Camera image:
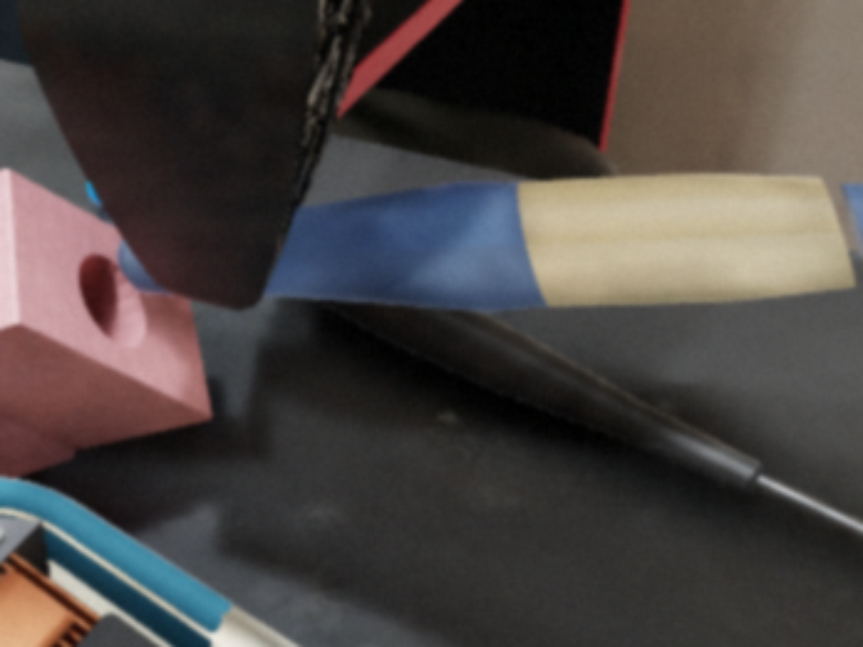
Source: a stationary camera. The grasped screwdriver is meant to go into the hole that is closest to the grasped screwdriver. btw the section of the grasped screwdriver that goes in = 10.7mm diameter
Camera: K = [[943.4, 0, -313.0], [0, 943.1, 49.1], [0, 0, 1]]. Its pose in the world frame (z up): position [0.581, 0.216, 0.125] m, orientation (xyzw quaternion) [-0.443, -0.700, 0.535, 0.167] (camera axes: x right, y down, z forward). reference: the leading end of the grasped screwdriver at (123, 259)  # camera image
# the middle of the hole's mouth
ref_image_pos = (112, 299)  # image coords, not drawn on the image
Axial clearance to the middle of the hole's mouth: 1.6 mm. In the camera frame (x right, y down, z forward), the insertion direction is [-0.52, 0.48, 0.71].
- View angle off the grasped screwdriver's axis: 67 degrees
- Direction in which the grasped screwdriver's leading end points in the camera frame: [-0.67, 0.20, 0.71]
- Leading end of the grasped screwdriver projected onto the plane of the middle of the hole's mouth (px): (114, 263)
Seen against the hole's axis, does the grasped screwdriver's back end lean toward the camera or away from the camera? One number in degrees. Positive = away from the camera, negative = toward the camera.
7
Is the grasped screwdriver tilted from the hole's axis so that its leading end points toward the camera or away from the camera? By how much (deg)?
7 degrees toward
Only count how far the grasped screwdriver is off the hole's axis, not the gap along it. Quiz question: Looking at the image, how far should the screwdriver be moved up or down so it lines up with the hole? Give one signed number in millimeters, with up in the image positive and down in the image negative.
-4.4 mm
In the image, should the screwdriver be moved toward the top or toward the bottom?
Bottom
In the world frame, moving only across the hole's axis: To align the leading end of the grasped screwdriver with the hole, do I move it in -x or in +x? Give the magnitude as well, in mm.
6.2 mm +x
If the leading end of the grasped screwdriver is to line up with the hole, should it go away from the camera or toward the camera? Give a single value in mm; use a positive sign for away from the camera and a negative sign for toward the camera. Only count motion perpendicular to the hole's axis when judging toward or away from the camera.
-4.7
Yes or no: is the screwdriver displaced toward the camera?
No
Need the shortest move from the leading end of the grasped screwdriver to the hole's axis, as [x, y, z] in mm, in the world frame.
[6.2, 1.0, -1.4]
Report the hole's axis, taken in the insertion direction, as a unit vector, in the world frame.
[0.00, -0.82, -0.57]
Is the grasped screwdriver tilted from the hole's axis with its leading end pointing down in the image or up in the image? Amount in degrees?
18 degrees up
